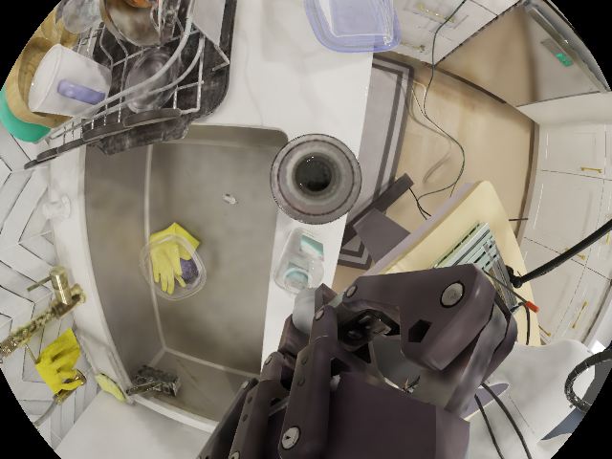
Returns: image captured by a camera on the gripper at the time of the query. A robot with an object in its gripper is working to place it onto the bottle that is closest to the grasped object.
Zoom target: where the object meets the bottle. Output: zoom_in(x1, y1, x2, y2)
zoom_in(270, 230, 370, 330)
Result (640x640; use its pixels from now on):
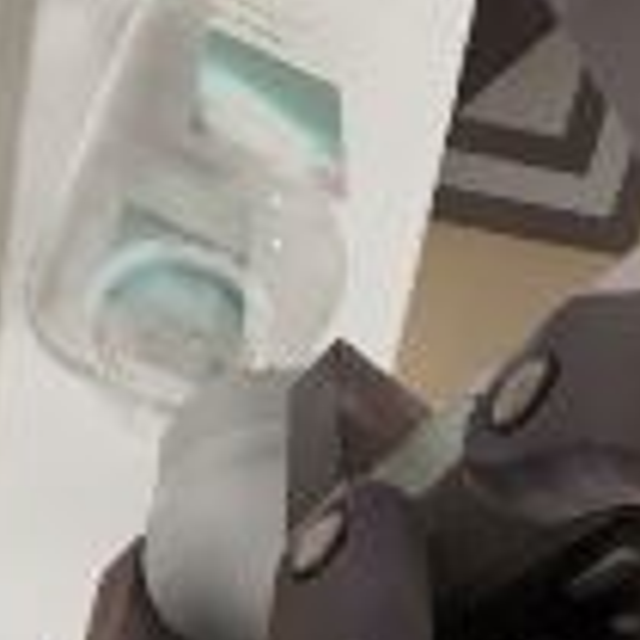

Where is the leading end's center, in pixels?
(272, 468)

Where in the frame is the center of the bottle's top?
(167, 382)

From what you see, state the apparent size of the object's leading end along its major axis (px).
230

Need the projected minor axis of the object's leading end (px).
200

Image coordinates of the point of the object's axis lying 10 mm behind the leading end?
(272, 518)

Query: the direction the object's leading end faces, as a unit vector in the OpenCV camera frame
[0.02, -0.18, 0.98]

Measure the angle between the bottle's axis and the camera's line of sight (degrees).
30

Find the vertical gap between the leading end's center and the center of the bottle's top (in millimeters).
24.8

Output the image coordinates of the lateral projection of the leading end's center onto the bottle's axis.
(147, 501)

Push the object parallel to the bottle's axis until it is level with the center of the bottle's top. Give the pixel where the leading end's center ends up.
(276, 351)

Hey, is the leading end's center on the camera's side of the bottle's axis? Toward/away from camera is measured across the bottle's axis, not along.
yes

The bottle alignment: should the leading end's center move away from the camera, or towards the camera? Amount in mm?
5.6 mm away

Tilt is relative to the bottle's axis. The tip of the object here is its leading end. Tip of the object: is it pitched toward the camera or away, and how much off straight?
Away, 4°

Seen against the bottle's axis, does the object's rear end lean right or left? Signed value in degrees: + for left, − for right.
-1
